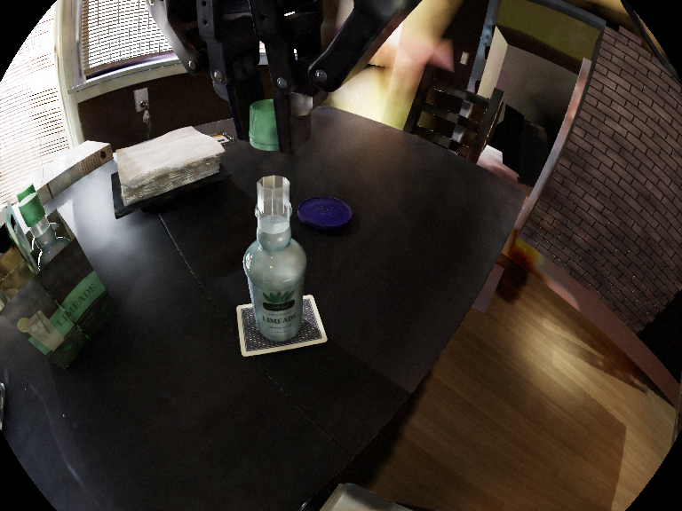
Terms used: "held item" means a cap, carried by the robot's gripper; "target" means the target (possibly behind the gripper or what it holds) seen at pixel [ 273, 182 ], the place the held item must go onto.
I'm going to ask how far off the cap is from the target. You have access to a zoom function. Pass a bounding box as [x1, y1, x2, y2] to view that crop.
[200, 90, 360, 250]
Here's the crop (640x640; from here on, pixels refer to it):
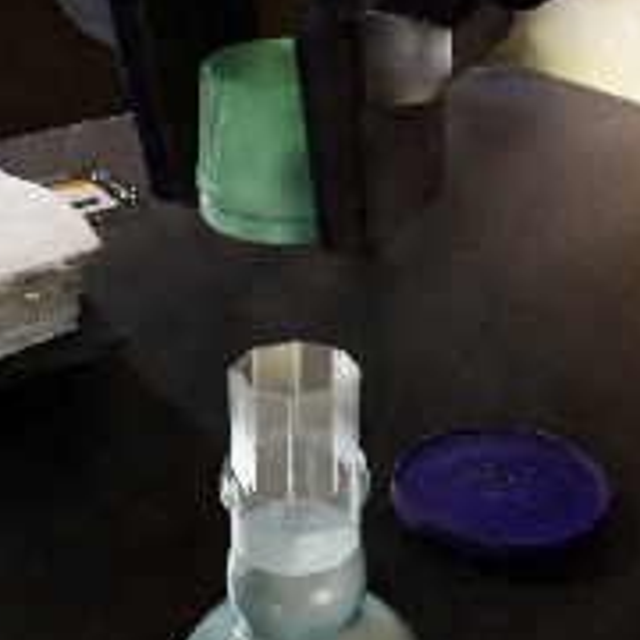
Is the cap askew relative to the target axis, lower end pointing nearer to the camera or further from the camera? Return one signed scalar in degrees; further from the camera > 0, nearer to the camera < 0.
6
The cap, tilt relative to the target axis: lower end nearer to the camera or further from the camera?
further
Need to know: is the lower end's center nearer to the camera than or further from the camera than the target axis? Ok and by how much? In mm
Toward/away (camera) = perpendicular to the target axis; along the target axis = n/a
nearer, 0.9 mm
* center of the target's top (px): (294, 369)
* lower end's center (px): (287, 206)
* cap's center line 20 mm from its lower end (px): (292, 76)
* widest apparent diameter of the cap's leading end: 172 px
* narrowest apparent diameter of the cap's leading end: 70 px
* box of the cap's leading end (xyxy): [201, 174, 373, 243]
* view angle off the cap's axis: 66 deg
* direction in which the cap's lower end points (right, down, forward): [-0.16, 0.66, 0.74]
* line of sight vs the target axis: 63 deg
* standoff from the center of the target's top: 27.5 mm
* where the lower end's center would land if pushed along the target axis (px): (285, 372)
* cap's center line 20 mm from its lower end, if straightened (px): (292, 73)
